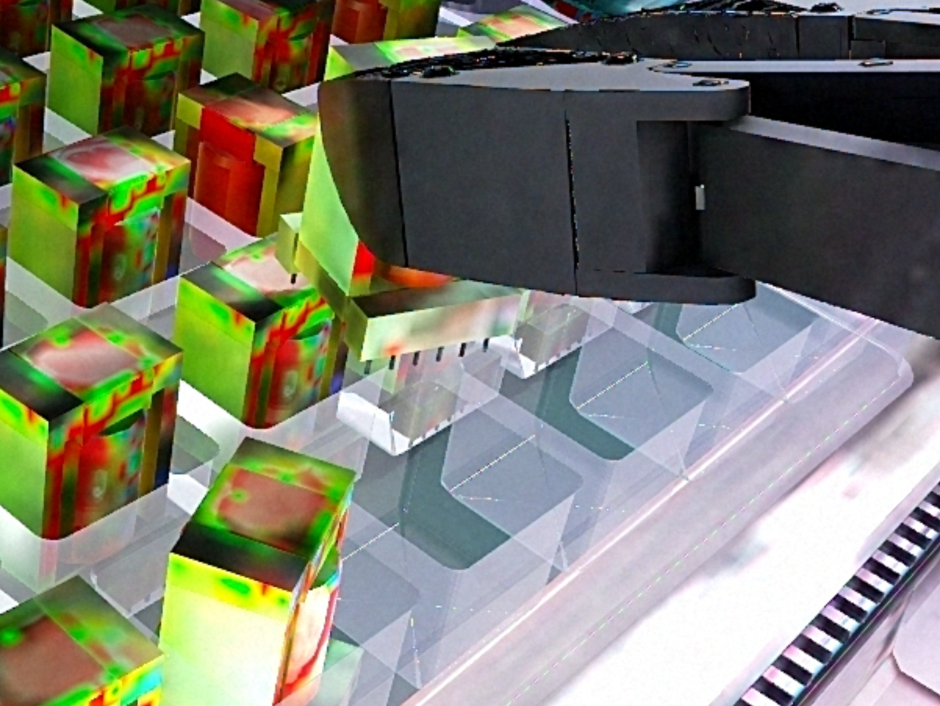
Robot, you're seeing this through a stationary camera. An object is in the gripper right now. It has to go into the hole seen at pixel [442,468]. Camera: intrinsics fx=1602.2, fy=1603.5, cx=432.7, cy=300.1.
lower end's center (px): (386, 316)
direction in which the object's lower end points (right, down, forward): [-0.18, 0.83, 0.53]
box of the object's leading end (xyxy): [289, 264, 486, 375]
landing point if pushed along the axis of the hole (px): (369, 404)
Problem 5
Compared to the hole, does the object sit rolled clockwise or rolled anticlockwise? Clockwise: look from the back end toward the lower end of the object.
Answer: clockwise
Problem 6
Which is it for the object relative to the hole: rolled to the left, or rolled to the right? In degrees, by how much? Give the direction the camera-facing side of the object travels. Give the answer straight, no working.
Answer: 20° left
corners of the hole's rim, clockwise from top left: (289, 455), (428, 378), (589, 481), (457, 575)
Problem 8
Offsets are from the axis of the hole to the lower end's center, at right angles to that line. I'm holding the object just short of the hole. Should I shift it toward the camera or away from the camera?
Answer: I should shift it toward the camera.
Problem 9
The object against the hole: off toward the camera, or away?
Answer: away
